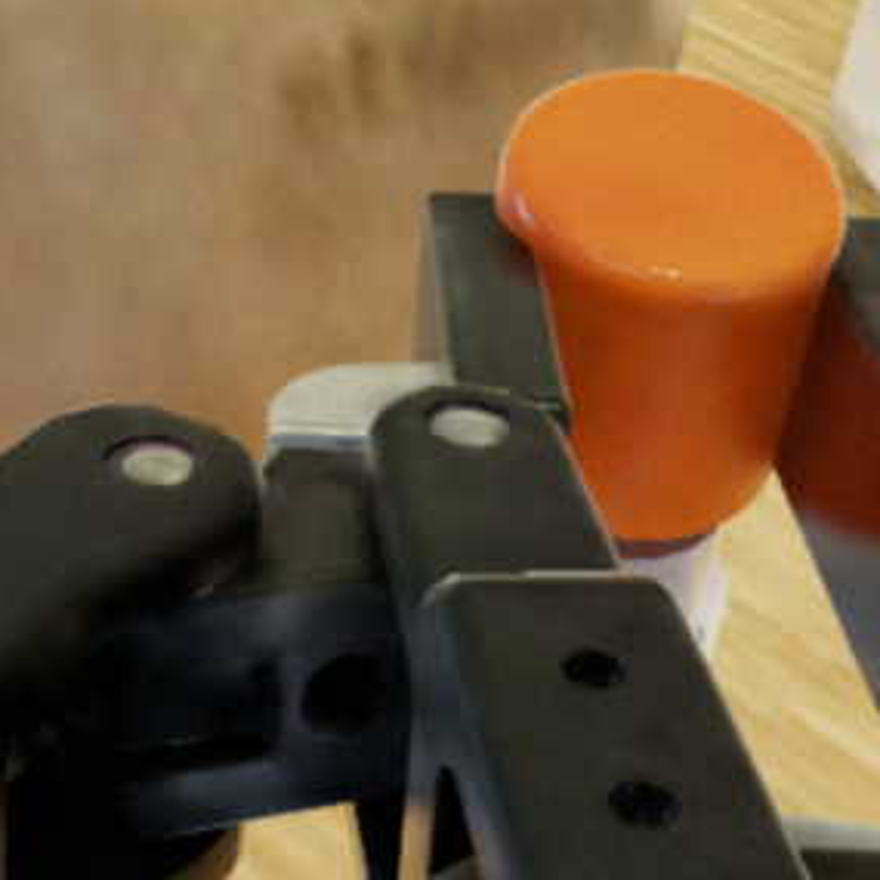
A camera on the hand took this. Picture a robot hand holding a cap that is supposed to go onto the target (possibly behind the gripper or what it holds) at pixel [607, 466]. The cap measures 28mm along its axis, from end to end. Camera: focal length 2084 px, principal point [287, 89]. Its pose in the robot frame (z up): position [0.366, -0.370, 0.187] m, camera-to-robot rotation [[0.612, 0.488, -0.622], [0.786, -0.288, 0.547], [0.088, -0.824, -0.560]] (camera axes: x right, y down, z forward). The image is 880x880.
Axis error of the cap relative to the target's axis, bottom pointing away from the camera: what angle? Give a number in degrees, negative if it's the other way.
6
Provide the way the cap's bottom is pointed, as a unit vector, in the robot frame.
[-0.06, 0.08, -1.00]
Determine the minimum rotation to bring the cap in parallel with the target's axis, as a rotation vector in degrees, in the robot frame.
[-5, -3, 0]
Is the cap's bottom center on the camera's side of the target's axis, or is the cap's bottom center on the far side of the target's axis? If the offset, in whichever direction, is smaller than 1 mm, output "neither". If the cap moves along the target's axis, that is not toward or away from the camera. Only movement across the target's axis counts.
neither
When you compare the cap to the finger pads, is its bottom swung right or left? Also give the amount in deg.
1° left
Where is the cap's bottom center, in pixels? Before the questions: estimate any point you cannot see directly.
[618, 415]
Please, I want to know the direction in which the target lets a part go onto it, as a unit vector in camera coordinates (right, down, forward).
[-0.09, 0.82, 0.56]
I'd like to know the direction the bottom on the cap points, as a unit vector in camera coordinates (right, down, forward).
[-0.06, 0.77, 0.64]
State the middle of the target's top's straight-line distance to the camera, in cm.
18.3 cm
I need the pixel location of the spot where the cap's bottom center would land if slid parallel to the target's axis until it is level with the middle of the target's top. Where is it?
[606, 466]
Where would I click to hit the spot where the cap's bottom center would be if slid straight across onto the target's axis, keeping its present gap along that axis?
[619, 415]
